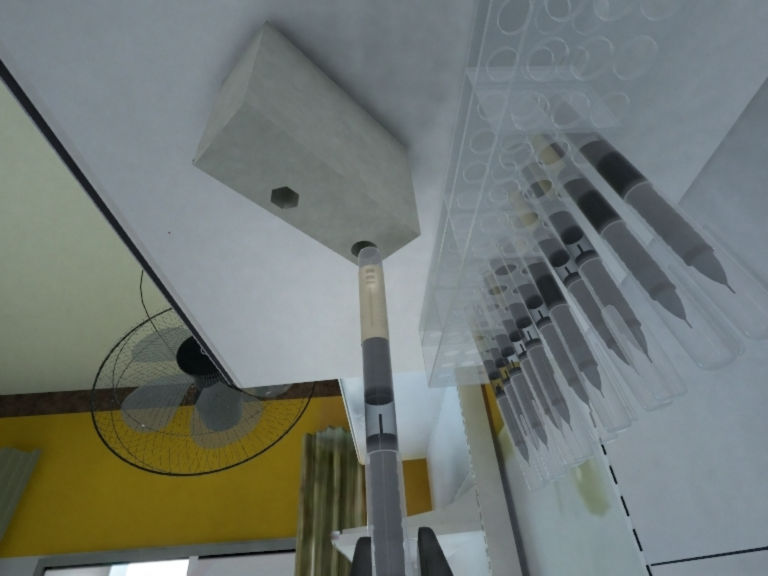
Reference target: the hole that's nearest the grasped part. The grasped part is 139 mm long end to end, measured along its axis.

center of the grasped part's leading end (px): [369, 252]
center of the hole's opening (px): [364, 250]
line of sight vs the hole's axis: 47 degrees
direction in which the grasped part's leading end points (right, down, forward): [-0.07, -0.79, 0.60]
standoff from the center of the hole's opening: 9.0 mm
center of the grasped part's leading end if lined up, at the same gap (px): [365, 265]
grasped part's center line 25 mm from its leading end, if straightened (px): [372, 301]
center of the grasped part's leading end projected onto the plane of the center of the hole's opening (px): [368, 236]
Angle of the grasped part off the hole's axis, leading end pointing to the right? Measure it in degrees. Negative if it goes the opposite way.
-1
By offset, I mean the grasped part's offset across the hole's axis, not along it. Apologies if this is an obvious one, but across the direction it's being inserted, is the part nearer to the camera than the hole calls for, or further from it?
nearer
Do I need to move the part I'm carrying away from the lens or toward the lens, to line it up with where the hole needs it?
I need to move it away from the lens.
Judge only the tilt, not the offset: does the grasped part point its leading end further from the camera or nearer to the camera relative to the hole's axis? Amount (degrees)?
0 degrees
